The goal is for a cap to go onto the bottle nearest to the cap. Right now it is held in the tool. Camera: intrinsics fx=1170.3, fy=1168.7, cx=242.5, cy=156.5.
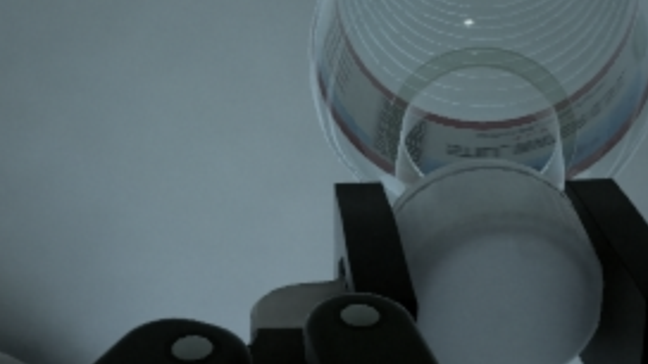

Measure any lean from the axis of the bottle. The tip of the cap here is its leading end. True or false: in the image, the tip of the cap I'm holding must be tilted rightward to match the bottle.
True
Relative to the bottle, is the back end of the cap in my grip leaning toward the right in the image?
Yes
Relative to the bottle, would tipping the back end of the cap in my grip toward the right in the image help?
No
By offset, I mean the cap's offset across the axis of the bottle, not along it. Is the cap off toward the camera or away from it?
away
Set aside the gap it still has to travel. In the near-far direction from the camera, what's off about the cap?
It's too far from the camera.
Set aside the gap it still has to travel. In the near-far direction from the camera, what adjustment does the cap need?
Move it nearer the camera.
